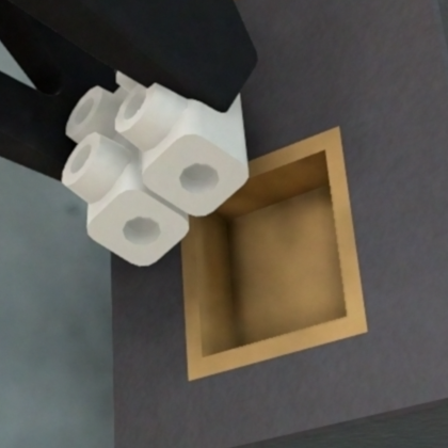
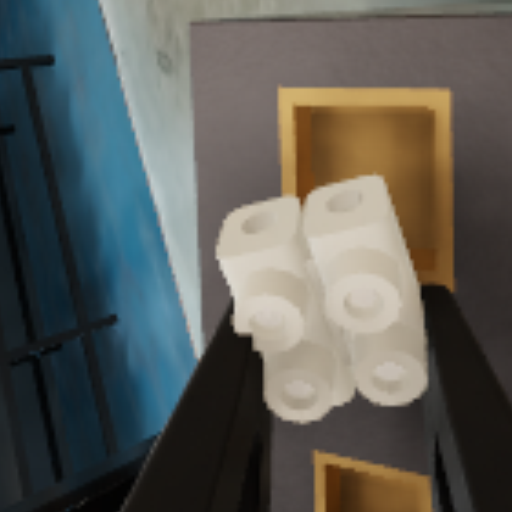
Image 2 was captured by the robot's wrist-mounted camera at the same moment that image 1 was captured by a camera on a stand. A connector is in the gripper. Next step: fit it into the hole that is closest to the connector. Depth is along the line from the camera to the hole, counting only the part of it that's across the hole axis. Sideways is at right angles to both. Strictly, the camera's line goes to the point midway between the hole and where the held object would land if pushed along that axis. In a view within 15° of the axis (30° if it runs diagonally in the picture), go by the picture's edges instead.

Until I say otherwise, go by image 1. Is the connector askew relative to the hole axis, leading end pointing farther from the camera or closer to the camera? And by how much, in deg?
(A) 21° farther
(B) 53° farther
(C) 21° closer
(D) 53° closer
C
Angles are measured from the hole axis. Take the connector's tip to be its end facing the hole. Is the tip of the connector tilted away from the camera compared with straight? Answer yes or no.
no
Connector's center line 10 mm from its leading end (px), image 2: (330, 322)
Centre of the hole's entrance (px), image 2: (362, 185)
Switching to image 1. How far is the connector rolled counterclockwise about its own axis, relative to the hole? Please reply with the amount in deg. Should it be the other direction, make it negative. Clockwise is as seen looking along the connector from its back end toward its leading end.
14
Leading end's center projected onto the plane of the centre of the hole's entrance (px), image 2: (360, 226)
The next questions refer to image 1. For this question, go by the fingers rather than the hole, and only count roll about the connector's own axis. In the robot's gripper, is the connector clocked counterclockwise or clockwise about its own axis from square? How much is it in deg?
Counterclockwise, 15°
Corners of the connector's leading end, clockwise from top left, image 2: (228, 210), (381, 171), (431, 322), (287, 351)
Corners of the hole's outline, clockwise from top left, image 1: (192, 199), (325, 149), (347, 316), (202, 357)
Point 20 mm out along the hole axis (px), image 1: (177, 198)
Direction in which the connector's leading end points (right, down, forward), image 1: [0.81, 0.51, 0.29]
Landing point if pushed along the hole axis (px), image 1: (263, 211)
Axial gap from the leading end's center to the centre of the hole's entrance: 16.2 mm
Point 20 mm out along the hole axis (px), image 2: (325, 229)
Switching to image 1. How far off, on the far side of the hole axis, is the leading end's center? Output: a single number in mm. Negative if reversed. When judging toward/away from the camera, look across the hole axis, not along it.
4.3
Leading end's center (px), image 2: (331, 267)
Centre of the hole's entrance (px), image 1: (263, 253)
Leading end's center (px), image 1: (195, 165)
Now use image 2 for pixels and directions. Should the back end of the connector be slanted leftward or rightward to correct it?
It should be slanted leftward.
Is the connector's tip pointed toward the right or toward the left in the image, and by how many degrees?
Toward the left, 15°
